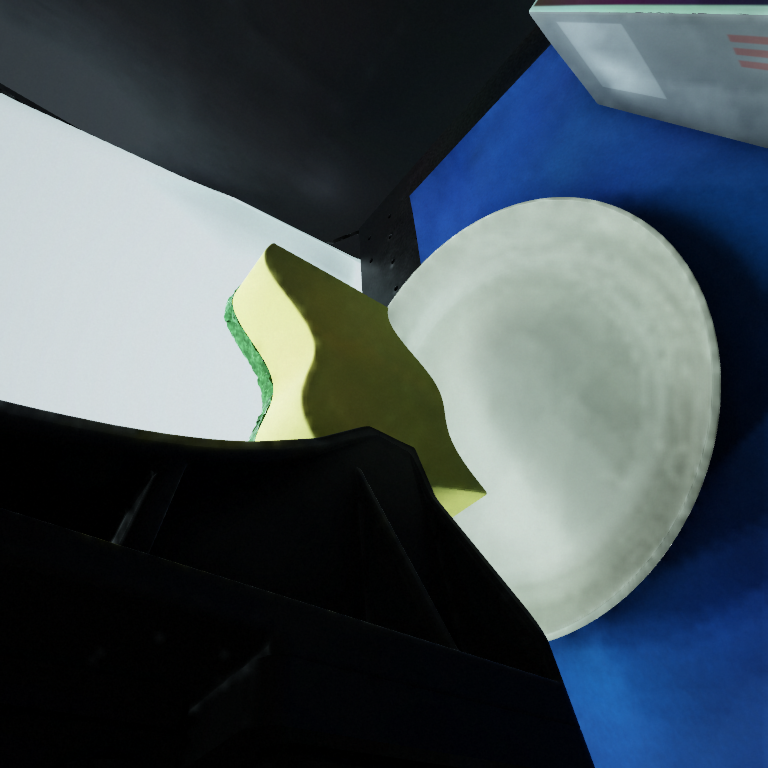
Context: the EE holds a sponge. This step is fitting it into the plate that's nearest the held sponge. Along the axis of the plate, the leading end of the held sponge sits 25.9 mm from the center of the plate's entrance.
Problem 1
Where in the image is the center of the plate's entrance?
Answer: [457, 399]
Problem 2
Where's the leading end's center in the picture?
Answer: [413, 406]
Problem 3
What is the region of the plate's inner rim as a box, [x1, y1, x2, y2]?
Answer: [341, 204, 709, 641]
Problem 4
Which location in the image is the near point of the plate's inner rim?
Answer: [693, 479]
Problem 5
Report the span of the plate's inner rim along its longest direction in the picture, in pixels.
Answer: 451 px
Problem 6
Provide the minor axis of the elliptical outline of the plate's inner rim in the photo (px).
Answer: 349 px
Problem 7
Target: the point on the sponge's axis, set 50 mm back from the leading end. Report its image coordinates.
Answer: [321, 373]
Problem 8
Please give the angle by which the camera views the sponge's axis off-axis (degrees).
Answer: 43 degrees
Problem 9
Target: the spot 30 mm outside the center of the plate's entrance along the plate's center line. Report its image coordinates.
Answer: [410, 381]
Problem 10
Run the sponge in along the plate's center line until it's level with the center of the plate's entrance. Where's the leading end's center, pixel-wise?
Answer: [454, 420]
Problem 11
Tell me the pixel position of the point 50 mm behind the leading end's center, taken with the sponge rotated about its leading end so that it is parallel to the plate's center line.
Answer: [312, 370]
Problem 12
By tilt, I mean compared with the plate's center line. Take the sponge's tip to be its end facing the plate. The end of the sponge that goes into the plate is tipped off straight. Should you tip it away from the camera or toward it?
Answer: toward
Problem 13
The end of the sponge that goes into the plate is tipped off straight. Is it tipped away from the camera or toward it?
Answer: away
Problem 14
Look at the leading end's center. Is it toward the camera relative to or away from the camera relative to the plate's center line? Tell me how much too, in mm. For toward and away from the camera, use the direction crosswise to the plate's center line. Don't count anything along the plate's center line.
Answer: Toward, 3 mm
